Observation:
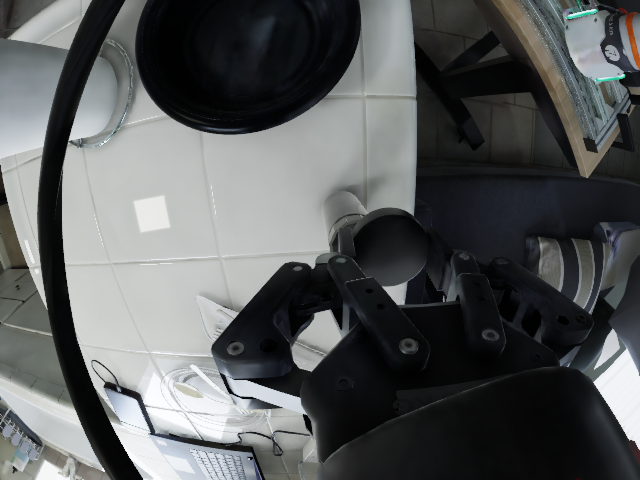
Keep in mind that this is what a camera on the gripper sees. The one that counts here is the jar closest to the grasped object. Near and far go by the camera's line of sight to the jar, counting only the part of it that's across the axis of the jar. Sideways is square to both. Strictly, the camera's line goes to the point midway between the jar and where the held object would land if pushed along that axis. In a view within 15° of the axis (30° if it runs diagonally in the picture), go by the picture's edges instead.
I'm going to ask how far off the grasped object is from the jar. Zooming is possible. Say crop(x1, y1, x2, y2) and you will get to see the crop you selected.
crop(280, 150, 460, 330)
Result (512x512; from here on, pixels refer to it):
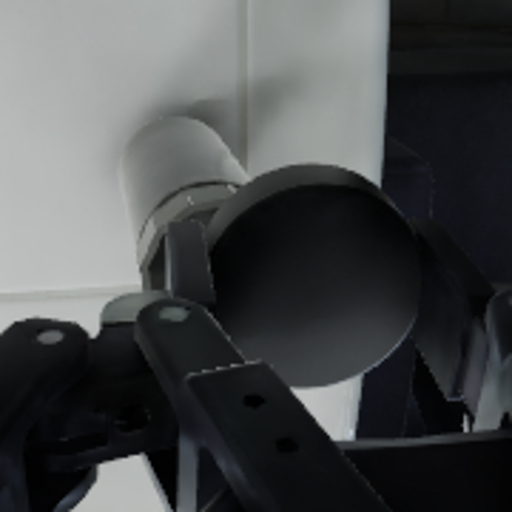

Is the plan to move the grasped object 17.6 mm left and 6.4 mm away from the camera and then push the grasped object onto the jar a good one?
No. Swing the grasped object's rear end 7 deg right, pivoting on its leading end. Then make that move, and guide it straight on.

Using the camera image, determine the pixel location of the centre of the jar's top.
[220, 274]

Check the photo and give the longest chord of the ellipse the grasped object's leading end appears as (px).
214 px

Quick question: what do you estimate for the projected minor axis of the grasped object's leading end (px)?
190 px

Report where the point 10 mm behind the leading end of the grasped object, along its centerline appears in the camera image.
[313, 288]

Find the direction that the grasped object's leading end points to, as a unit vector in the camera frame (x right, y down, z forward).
[0.04, -0.44, 0.90]

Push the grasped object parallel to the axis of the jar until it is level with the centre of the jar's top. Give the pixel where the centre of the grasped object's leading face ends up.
[272, 218]

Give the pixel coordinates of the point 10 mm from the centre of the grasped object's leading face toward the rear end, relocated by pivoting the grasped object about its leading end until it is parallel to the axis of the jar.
[318, 286]
